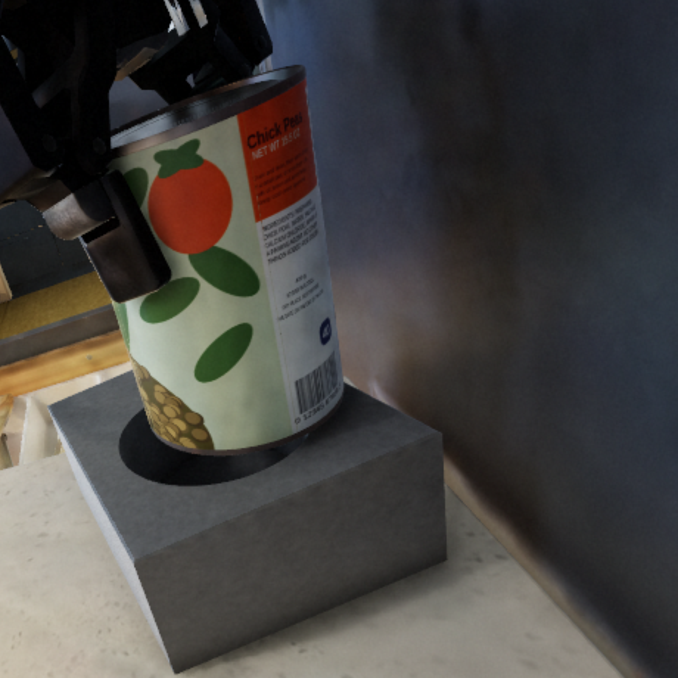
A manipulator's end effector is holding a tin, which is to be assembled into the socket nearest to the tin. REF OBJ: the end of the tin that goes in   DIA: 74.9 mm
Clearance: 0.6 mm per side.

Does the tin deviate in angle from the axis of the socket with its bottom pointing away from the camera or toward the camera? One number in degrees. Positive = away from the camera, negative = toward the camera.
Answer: 0
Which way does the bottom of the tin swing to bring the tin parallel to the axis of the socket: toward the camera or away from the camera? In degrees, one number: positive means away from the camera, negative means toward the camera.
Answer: 0
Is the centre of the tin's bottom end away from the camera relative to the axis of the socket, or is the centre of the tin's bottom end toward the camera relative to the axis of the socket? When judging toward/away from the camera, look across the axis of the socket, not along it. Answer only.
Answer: Away
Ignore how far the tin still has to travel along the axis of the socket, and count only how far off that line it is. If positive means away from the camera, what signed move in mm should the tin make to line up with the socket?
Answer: -8.9 mm
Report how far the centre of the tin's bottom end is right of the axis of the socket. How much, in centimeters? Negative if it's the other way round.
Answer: 1.37
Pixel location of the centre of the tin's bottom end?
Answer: (240, 401)
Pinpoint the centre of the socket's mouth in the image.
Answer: (209, 426)
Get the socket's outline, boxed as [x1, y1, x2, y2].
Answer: [118, 377, 313, 485]
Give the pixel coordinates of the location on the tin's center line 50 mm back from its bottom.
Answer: (215, 288)
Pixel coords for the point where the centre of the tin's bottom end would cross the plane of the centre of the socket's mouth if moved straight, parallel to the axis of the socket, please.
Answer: (241, 407)
